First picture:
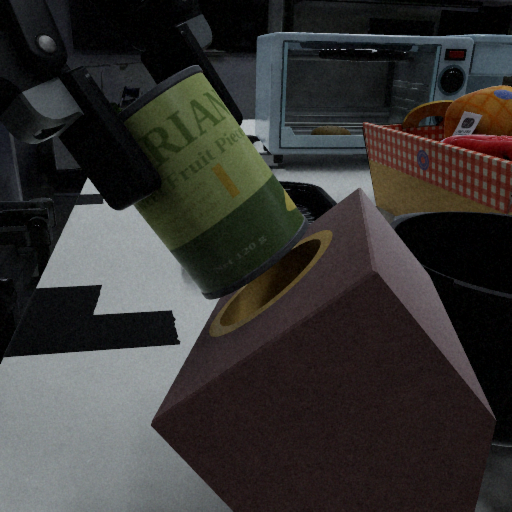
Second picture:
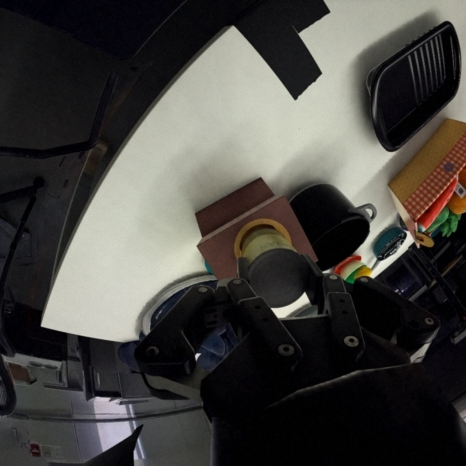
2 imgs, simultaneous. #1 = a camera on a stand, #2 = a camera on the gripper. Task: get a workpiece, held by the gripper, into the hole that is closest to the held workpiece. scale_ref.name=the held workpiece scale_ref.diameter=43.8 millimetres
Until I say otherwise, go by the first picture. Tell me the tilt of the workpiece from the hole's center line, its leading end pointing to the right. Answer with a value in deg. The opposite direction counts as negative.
-3
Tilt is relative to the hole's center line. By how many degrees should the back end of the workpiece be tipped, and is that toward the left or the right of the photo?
3°, toward the left.
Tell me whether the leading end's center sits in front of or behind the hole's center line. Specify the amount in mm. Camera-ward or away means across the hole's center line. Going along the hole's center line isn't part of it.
1 mm in front
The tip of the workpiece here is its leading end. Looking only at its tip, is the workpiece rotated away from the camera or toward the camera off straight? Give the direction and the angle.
Away from the camera, 4°
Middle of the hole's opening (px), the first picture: (269, 281)
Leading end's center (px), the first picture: (255, 258)
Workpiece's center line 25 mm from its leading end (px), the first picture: (212, 199)
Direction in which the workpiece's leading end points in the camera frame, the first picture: [0.58, 0.78, 0.22]
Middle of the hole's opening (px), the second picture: (263, 247)
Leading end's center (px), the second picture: (265, 251)
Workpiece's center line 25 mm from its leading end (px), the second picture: (269, 261)
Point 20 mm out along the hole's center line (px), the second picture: (266, 252)
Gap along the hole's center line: 9 mm
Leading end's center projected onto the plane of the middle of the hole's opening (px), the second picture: (264, 249)
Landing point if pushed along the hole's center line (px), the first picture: (273, 278)
